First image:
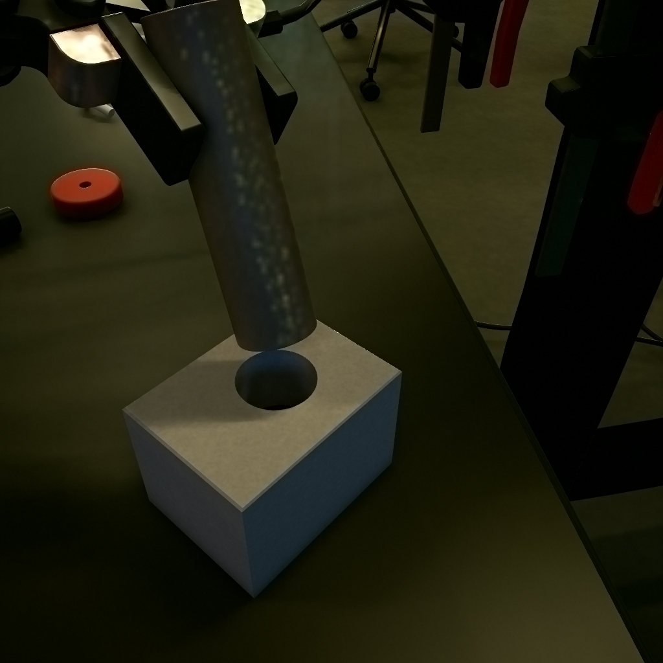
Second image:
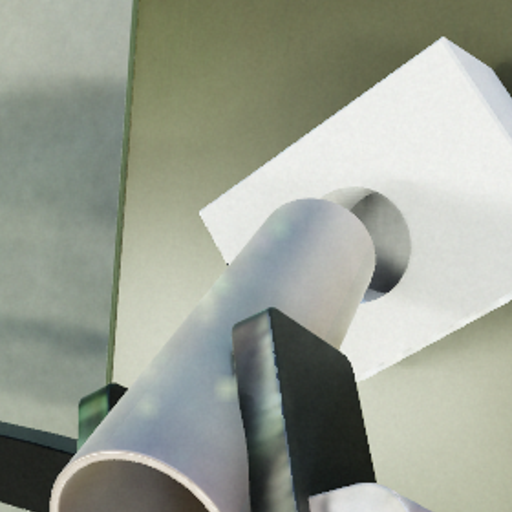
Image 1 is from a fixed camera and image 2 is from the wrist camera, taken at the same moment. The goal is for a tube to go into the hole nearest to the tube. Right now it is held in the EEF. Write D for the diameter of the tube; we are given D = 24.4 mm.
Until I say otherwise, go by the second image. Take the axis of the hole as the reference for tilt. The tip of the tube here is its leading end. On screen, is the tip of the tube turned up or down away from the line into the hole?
up
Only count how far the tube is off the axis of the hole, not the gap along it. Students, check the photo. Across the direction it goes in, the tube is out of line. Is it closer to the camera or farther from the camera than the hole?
Farther
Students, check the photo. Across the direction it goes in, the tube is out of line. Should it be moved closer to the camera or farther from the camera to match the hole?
Closer
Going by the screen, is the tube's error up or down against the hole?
The error is down on the screen.
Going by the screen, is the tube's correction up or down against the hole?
The correction is up on the screen.
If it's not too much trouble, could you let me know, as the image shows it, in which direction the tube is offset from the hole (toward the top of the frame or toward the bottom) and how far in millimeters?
Toward the bottom of the frame, 1.1 mm
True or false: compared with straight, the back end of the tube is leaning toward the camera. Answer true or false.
true
